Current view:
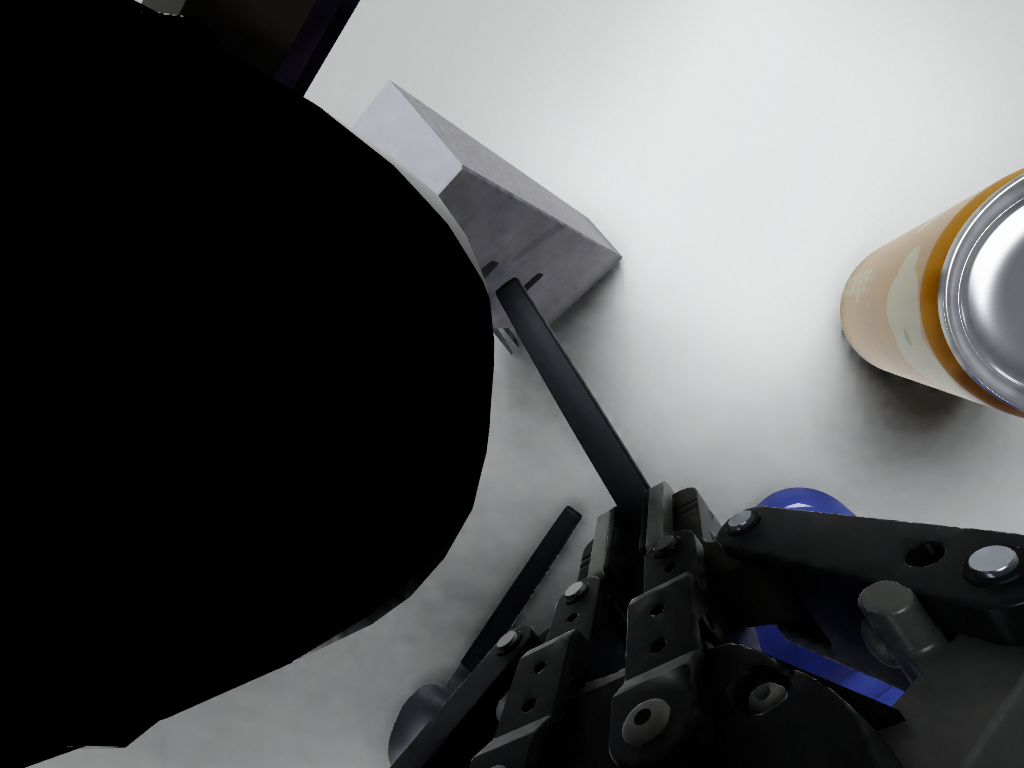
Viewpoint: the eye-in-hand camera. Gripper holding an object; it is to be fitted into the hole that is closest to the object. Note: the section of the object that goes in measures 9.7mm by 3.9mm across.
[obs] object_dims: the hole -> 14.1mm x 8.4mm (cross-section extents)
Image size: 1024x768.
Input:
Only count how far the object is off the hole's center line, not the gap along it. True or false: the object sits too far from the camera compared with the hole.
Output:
True
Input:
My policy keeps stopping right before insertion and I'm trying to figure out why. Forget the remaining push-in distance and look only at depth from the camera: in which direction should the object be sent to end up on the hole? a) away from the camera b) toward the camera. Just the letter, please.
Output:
b
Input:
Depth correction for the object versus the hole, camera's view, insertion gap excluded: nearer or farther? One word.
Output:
nearer
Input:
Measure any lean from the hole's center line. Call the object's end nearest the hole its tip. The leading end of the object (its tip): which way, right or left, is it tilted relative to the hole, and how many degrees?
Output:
Right, 9°
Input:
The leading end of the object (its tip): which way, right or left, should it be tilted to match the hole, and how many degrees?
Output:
Left, 9°
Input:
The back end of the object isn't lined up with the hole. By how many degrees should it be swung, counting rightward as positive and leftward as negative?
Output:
+9°
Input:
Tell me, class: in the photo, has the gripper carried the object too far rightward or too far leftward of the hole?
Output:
It has carried it too far rightward.
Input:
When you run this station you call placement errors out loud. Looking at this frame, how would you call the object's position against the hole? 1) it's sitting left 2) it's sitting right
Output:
2
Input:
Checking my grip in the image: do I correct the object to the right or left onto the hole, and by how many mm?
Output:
Left, 5.1 mm
